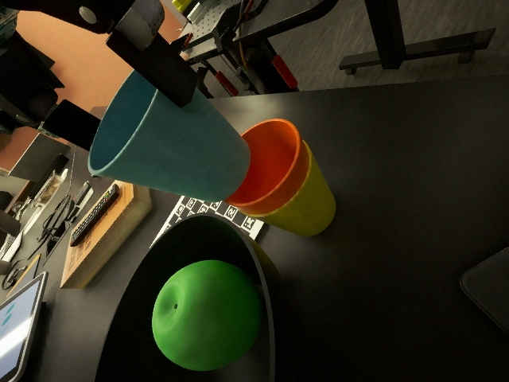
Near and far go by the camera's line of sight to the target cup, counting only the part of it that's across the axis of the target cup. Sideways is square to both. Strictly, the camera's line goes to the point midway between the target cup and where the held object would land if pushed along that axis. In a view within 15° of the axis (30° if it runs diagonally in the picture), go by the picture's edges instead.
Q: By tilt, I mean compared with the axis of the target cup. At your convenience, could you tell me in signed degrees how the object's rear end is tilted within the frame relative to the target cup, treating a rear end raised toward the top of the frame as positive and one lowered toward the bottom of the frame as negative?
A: -4.6°

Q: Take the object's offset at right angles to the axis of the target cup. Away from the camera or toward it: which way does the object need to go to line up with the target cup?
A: toward

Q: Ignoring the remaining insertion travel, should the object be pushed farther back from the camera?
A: No.

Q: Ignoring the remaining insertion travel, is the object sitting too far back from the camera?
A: Yes.

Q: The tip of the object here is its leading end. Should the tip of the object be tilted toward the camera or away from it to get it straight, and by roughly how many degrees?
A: Toward the camera, 4.5°

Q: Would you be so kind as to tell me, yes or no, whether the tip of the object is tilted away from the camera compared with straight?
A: Yes

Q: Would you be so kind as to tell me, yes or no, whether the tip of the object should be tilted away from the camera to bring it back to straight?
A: No

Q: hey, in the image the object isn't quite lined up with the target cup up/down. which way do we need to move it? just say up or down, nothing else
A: up

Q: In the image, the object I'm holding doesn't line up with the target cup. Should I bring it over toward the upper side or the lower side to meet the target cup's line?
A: upper
